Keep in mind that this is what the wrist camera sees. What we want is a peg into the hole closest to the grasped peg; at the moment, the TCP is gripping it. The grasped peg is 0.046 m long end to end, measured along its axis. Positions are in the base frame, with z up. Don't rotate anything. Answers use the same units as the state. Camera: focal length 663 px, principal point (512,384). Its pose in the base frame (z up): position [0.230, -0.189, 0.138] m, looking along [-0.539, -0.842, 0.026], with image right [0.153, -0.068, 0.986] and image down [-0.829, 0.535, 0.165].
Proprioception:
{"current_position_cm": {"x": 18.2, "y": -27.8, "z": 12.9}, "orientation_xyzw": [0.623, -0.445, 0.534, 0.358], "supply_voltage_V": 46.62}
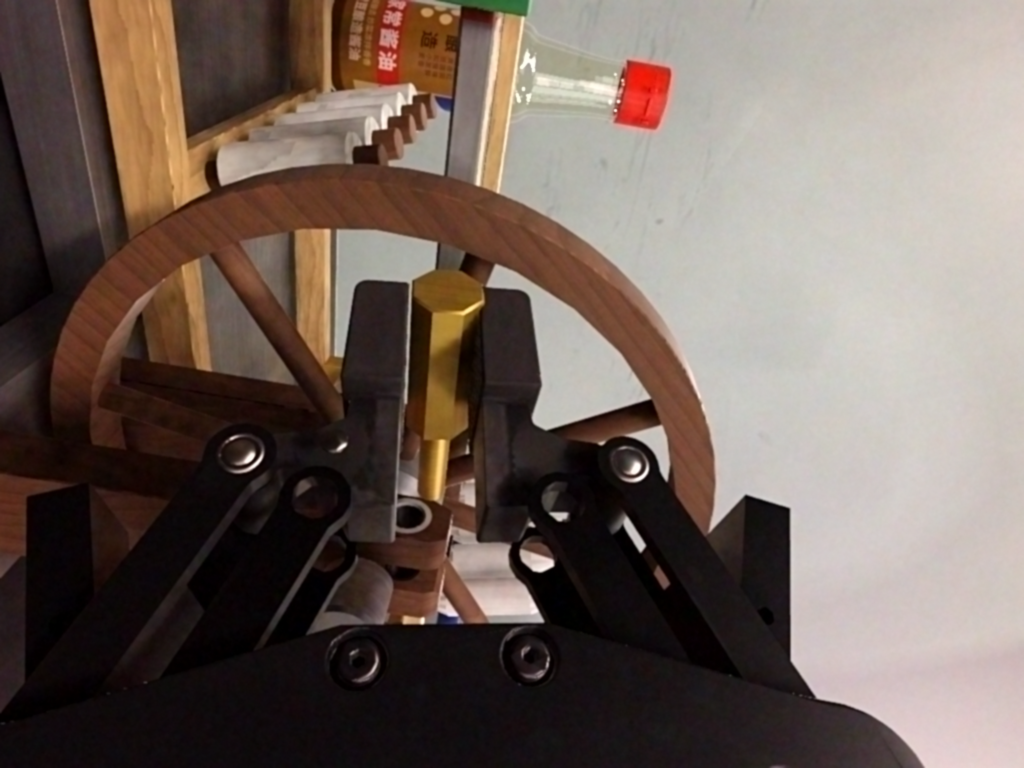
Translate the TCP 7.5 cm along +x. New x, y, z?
{"x": 25.7, "y": -27.8, "z": 12.9}
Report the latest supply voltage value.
46.62 V
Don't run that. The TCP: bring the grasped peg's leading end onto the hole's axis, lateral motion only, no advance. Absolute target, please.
{"x": 18.2, "y": -27.6, "z": 12.5}
